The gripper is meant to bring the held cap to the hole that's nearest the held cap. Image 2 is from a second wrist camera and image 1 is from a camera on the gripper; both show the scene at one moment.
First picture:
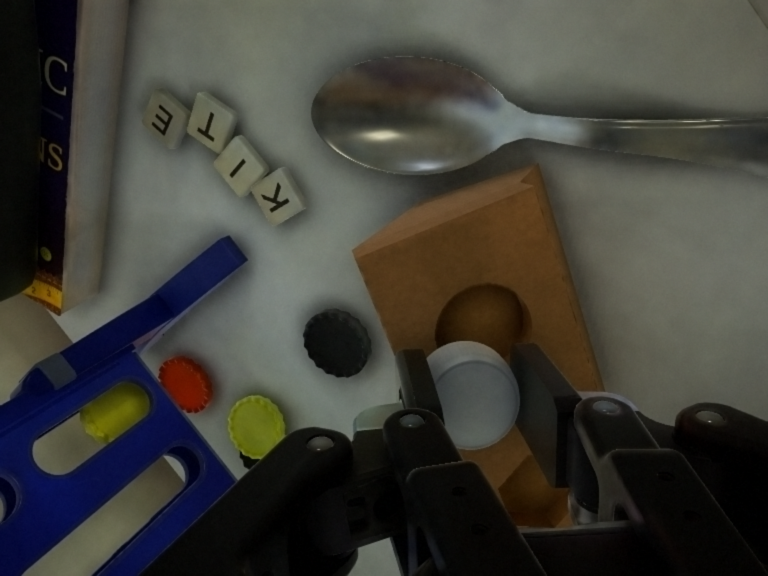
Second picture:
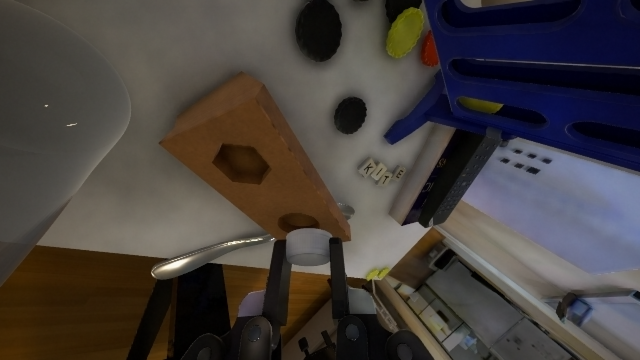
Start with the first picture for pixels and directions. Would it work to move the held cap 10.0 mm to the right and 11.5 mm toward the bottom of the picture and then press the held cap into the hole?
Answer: Not yet. That move goes the wrong way. Swing the held cap's back end 2.8 degrees to the right and 5.0 degrees toward the bottom of the picture, pivoting on its leading end. Move the held cap 10.0 mm to the right and 11.5 mm toward the top of the picture. Then slide it straight in.
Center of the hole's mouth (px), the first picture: (484, 331)
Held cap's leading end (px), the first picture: (463, 389)
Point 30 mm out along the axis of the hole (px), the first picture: (516, 368)
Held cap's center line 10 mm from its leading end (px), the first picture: (470, 401)
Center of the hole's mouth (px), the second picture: (298, 225)
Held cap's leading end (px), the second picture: (309, 238)
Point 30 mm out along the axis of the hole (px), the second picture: (292, 268)
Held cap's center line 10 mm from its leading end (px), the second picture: (309, 254)
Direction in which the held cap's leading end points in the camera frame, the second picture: [-0.01, -0.78, 0.63]
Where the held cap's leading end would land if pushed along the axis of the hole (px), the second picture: (311, 216)
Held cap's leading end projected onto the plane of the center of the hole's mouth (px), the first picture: (450, 368)
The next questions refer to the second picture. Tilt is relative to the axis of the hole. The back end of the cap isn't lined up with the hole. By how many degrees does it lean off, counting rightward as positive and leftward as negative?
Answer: +3.6°
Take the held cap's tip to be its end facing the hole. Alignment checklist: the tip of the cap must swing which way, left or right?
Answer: right
